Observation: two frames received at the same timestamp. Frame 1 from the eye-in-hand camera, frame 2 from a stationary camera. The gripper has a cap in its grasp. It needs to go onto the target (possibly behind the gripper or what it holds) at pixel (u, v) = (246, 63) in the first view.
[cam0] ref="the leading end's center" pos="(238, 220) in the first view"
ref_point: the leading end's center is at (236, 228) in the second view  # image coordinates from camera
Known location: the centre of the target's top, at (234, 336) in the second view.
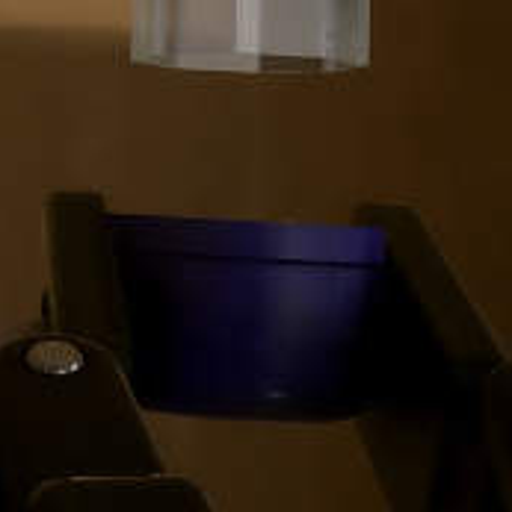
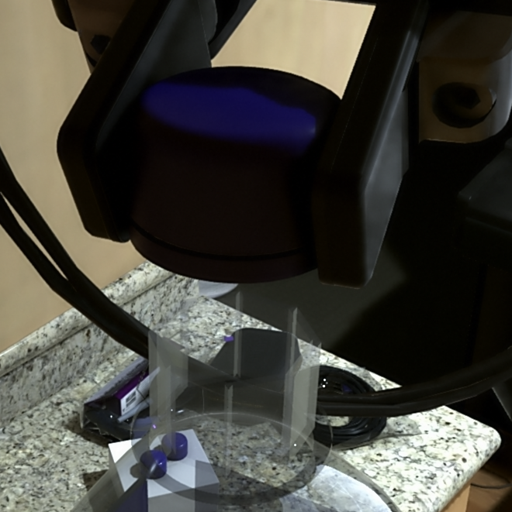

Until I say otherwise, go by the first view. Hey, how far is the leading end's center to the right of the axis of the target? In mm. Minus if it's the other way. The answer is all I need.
-0.5

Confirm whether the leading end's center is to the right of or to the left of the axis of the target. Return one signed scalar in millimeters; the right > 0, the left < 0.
-0.5

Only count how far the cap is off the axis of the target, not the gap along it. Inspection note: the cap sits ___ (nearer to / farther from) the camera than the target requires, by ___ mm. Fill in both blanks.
Nearer to, 2.0 mm

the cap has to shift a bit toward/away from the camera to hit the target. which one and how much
away, 2.0 mm

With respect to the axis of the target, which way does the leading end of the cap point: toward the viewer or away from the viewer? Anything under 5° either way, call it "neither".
neither

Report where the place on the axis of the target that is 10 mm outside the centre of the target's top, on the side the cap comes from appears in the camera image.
(244, 153)

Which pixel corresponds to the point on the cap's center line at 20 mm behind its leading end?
(230, 407)

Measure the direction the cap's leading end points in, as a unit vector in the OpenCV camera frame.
[0.06, -0.99, 0.09]

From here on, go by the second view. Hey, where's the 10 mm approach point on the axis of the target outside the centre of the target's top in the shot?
(236, 279)

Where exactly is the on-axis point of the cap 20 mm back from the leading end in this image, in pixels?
(239, 96)

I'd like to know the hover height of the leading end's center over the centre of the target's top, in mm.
17.3 mm

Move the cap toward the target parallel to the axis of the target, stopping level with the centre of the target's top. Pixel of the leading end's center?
(233, 329)

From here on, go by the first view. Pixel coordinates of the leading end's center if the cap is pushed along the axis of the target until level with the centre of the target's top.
(242, 61)

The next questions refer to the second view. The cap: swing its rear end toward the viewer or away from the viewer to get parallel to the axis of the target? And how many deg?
toward, 1°
